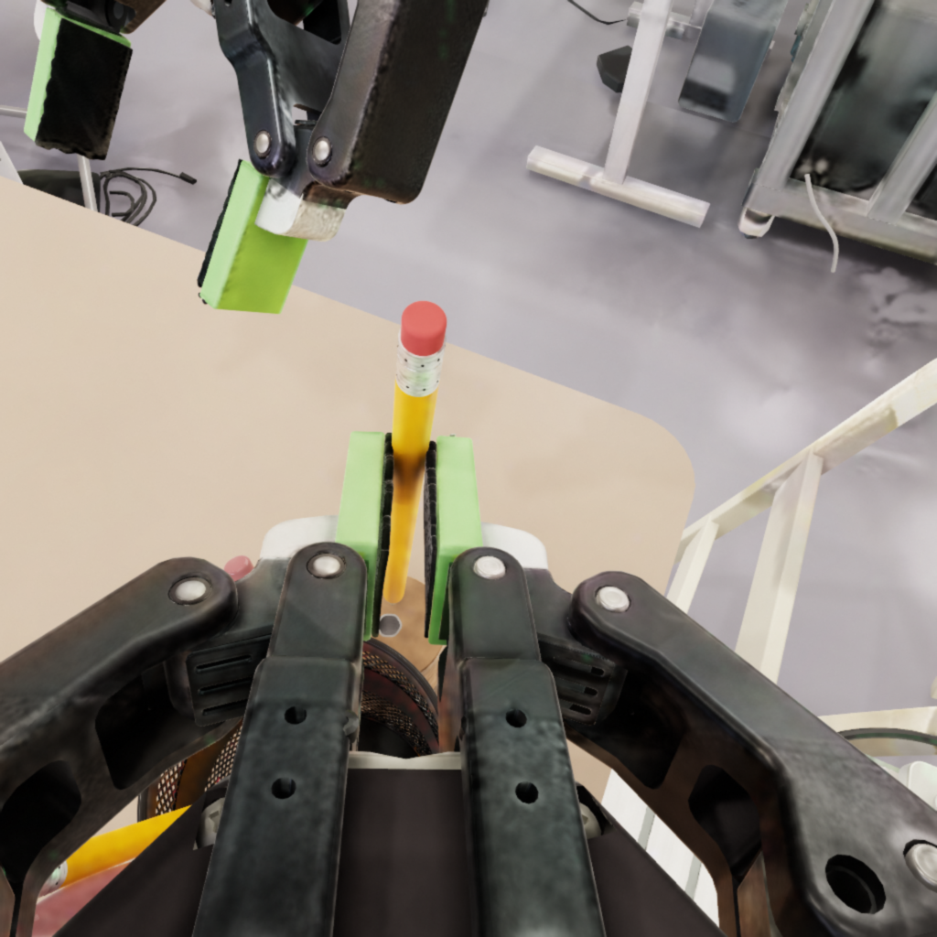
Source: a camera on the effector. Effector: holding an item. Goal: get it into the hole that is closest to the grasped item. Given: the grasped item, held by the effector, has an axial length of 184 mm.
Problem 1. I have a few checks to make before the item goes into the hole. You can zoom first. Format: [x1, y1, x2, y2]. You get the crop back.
[340, 530, 440, 630]
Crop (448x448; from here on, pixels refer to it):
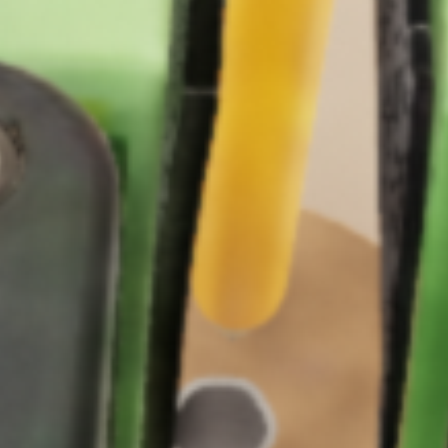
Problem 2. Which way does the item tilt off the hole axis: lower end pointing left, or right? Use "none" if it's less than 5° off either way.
none
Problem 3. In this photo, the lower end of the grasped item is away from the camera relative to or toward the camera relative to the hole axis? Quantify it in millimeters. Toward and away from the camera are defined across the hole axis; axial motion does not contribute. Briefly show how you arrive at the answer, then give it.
Lower end at [233, 336], hole at [218, 429]
Gap along the axis ≈ 3.0 mm
Pushed straight in, it lands at [233, 350]
Its miss has a component of 76.8 px away from the camera
Scale that way ≈ 11.2 px/mm
Offset = 76.8 / 11.2 = 6.9 mm
Final answer: away, 6.9 mm
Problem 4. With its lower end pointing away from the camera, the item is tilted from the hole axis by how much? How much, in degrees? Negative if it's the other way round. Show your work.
Lower end at [233, 336]
50 mm back along its center line: [250, 175]
If it were straight, that would be at [217, 68]
The difference has a component of 105.2 px toward the camera
At about 12.76 px/mm, that's 105.2 / 12.76 = 8.2 mm
Its top leans asin(8.2 / 50) = 9° that way, so its lower end points away from the camera
Final answer: 9
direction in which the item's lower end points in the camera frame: [-0.12, 0.40, 0.91]
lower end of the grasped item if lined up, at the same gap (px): [217, 415]
